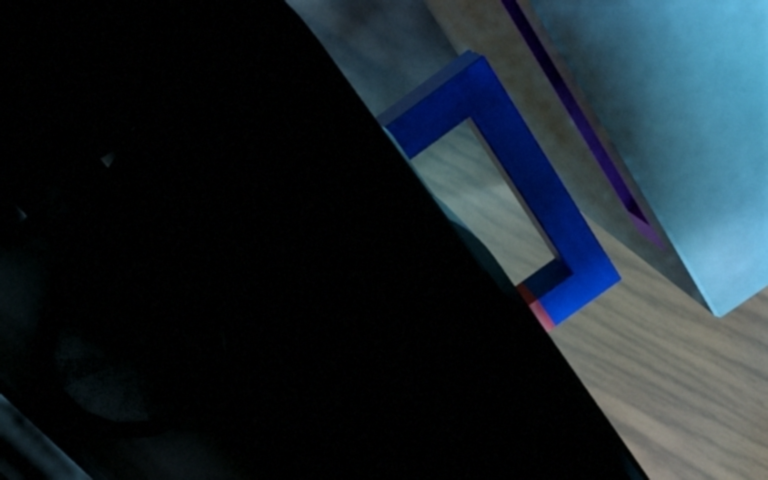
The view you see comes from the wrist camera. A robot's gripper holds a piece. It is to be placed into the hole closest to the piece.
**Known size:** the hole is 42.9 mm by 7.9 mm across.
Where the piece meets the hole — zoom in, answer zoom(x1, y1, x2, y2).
zoom(280, 0, 750, 470)
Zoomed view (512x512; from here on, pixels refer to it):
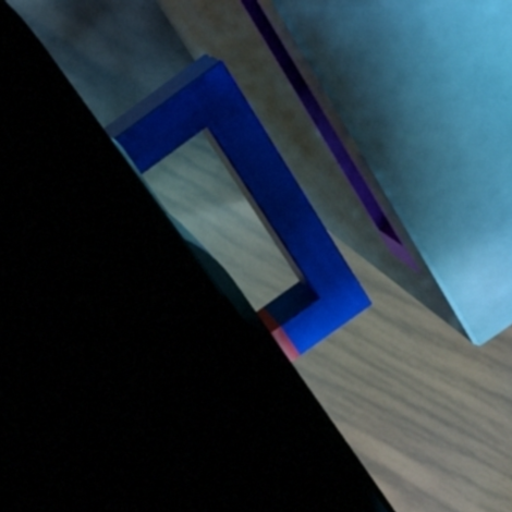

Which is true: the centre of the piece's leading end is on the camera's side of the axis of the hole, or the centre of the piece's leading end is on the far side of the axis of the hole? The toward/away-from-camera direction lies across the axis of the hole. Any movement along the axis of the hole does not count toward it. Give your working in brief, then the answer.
Leading end at (292, 183), hole at (321, 121)
Gap along the axis ≈ 8.6 mm
Pushed straight in, it lands at (345, 146)
Its miss has a component of 5.3 px towards the camera
Scale that way ≈ 1.59 px/mm
Offset = 5.3 / 1.59 = 3.3 mm
So: Camera's side

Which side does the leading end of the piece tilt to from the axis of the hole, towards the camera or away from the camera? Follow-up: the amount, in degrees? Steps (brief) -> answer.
If it were straight, the piece would be seen about 82° from end-on
It's seen about 80° from end-on
Its tail end leans 82 - 80 = 2° towards the camera, so its leading end points away from the camera
So: 2° away

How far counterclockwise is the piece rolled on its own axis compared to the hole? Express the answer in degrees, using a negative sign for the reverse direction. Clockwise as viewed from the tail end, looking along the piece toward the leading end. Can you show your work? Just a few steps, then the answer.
Across its leading end, its midline runs from (213, 55) to (361, 295)
Matched to the hole, that would run from (212, 55) to (363, 296)
So it's rolled about 2° clockwise
So: -2

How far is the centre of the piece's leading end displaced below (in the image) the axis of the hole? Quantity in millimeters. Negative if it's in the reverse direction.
4.7

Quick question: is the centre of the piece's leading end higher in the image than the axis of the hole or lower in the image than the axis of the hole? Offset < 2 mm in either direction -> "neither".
Lower
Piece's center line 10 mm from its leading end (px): (232, 227)
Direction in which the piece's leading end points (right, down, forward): [0.81, -0.59, -0.05]
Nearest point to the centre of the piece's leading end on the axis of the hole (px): (270, 158)
